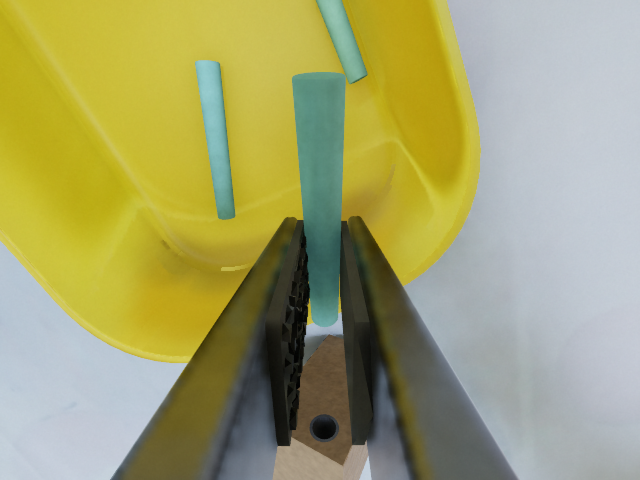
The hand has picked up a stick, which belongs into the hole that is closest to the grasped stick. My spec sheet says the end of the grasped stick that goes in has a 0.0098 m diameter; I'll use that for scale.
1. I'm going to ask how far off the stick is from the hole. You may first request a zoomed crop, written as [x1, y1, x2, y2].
[120, 90, 510, 480]
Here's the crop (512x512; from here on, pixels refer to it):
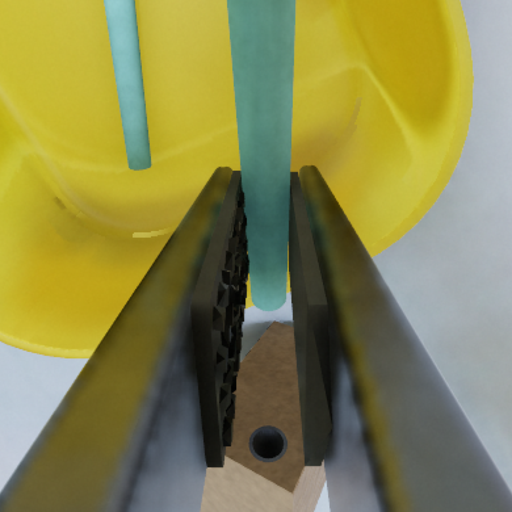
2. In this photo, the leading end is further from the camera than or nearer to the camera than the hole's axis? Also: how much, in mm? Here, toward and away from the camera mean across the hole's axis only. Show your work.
Leading end at (268, 297), hole at (268, 443)
Gap along the axis ≈ 65.1 mm
Pushed straight in, it lands at (270, 469)
Its miss has a component of 25.8 px nearer to the camera
Scale that way ≈ 2.95 px/mm
Offset = 25.8 / 2.95 = 8.7 mm
Answer: 8.7 mm nearer
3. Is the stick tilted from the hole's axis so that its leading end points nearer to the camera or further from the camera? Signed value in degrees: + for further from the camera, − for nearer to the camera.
15
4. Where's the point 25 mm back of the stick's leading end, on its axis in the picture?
(267, 224)
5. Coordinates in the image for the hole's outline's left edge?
(252, 443)
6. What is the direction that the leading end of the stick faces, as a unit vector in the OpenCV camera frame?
[0.03, 0.81, 0.59]
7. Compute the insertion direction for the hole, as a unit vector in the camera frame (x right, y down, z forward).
[0.01, 0.94, 0.35]
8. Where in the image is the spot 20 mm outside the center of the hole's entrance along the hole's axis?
(267, 399)
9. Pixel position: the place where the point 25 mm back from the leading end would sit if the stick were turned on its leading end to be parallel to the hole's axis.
(268, 209)
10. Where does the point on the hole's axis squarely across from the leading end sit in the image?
(266, 279)
